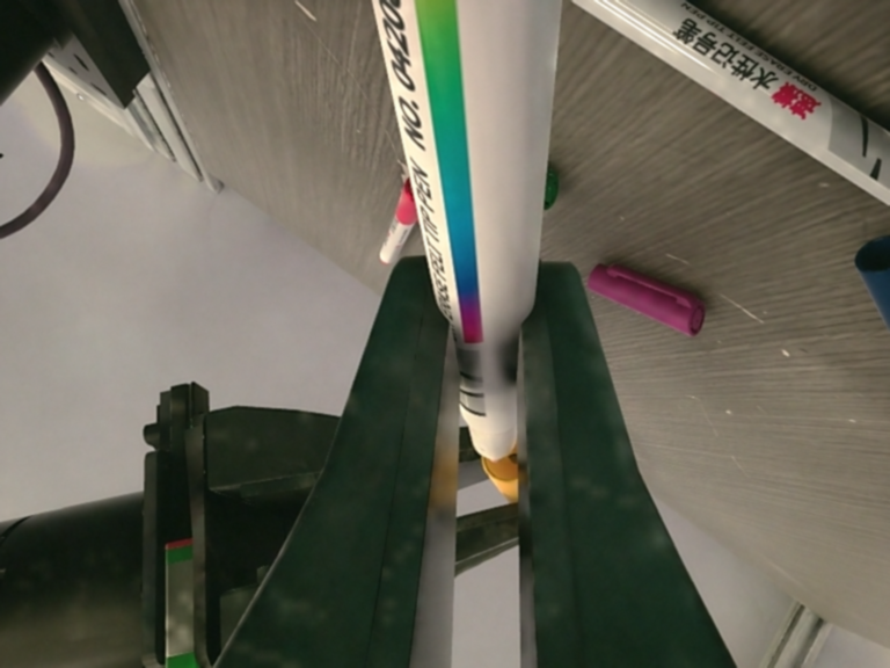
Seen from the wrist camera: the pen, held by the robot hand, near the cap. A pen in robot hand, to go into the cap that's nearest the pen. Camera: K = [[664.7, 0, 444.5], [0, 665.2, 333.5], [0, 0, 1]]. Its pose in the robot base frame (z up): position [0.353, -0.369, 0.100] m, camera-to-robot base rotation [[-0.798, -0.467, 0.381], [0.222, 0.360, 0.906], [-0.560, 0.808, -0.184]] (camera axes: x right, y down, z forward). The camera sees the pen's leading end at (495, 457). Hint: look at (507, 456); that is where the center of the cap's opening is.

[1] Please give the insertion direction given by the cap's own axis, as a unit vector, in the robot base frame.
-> [0.00, 1.00, 0.02]
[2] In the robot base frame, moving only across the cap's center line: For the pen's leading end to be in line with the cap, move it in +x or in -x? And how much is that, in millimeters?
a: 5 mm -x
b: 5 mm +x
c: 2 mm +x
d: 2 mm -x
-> d
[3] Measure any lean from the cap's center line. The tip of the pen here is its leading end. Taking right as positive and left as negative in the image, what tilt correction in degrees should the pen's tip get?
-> 8°
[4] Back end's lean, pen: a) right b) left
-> a
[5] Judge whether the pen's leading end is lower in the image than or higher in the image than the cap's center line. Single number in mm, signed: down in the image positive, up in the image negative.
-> 0
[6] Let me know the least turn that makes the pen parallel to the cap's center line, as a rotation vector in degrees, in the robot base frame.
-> [-5, 0, 5]
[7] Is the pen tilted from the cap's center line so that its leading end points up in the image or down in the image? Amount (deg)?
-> Down, 1 deg
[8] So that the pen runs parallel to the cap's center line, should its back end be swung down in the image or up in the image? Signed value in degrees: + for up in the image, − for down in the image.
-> -1
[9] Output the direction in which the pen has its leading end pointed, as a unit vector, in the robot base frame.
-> [0.09, 0.99, 0.11]
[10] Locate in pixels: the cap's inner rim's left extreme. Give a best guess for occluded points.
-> (485, 457)
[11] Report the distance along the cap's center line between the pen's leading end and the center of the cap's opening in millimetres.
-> Hard to tell when looking along the axis: roughly 0 to 4 mm. A side view would settle it.
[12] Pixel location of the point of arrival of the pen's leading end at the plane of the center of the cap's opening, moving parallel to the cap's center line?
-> (496, 459)
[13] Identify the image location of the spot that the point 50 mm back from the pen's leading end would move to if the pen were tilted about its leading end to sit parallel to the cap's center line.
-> (442, 382)
